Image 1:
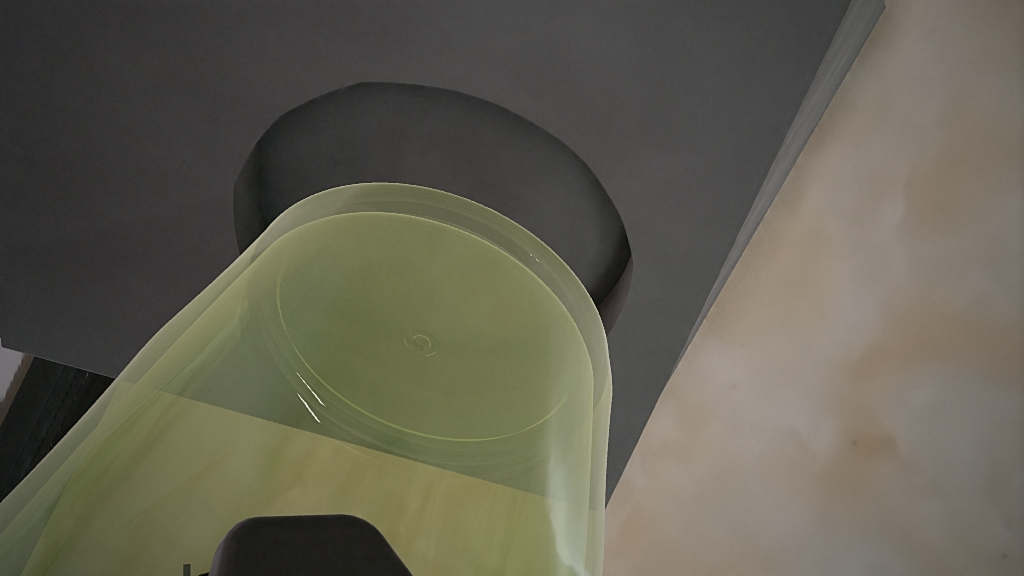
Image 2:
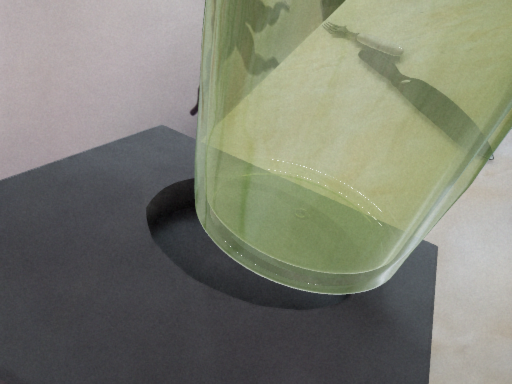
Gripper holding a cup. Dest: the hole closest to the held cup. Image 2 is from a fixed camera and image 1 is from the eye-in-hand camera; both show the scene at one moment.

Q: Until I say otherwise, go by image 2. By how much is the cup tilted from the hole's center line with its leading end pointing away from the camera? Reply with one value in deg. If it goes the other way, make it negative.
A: 4
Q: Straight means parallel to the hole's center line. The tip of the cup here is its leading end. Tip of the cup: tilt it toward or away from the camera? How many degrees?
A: Toward, 4°
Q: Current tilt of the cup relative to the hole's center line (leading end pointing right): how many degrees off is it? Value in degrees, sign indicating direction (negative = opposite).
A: 1
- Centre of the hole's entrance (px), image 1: (428, 256)
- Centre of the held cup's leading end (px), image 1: (427, 329)
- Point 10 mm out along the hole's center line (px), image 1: (414, 297)
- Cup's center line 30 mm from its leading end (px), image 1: (368, 465)
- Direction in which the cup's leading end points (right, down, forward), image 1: [0.24, -0.64, 0.73]
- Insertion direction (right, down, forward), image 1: [0.16, -0.66, 0.73]
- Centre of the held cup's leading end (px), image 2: (297, 221)
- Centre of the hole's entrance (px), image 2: (258, 230)
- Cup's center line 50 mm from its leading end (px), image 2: (357, 58)
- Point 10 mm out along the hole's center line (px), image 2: (267, 203)
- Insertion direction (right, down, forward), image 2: [-0.28, 0.86, 0.43]
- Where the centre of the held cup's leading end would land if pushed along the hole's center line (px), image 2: (290, 240)
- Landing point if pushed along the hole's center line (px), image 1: (436, 302)
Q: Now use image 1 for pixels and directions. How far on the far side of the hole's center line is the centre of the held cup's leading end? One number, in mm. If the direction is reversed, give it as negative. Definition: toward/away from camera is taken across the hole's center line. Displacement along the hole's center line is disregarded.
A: 9.5
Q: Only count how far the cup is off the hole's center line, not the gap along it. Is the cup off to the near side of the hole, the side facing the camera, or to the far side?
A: far
